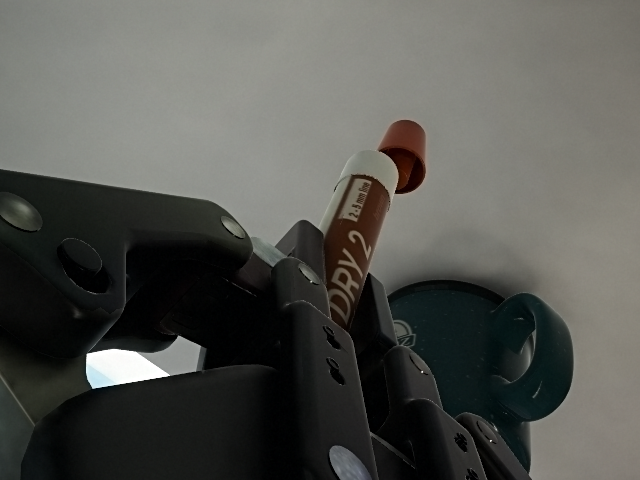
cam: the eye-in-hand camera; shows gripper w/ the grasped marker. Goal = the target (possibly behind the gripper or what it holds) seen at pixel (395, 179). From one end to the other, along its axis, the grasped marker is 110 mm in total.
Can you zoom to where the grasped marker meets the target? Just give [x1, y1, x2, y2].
[330, 140, 440, 250]
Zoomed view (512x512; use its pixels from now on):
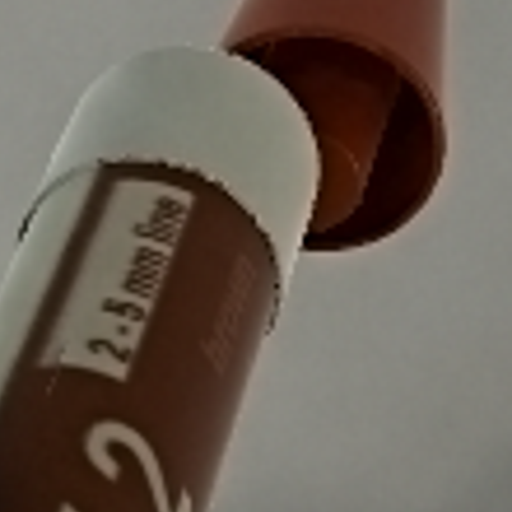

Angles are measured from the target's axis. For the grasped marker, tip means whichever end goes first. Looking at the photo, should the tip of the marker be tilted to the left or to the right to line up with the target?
To the left.

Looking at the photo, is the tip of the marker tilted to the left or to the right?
To the right.

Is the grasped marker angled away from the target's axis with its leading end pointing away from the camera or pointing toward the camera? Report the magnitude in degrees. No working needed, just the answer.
away, 2°

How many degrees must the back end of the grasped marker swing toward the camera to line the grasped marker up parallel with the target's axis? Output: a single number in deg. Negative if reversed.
-2

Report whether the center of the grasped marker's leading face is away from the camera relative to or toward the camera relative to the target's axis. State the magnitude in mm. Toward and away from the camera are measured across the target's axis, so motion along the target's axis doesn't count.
toward, 2.6 mm

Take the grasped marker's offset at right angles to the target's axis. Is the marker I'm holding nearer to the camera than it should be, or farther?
It's nearer than it should be.
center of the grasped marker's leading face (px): (194, 154)
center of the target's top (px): (303, 183)
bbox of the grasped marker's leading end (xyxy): [69, 38, 320, 265]
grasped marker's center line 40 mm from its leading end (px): (73, 477)
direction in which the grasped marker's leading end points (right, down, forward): [0.24, -0.56, 0.79]
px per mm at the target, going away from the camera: 12.0
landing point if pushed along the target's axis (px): (203, 124)
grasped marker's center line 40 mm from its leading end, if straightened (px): (88, 505)
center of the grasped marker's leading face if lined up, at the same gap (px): (295, 214)
